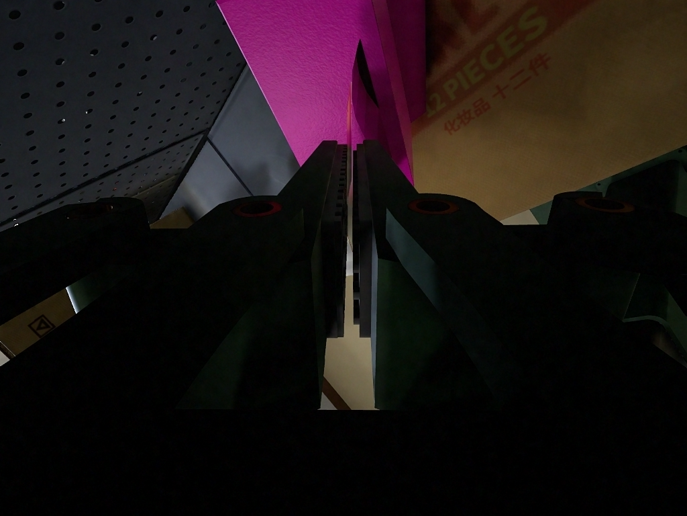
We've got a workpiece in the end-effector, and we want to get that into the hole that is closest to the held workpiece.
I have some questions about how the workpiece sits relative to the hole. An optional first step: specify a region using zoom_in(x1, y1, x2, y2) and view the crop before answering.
zoom_in(190, 0, 460, 270)
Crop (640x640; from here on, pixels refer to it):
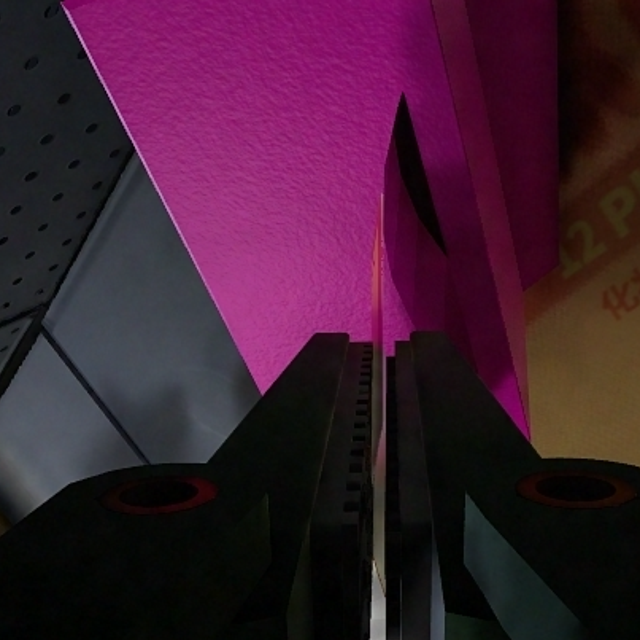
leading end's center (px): [406, 347]
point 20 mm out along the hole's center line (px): [416, 355]
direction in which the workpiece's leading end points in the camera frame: [0.01, -0.77, 0.63]
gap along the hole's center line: 6 mm
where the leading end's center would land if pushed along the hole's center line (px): [408, 323]

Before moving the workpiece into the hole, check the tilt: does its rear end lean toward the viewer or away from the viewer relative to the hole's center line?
toward

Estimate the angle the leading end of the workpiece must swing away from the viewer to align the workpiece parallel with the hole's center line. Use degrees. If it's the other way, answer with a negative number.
-4

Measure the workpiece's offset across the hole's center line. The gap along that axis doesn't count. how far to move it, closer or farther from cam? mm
closer, 10 mm

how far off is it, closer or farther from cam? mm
farther, 10 mm
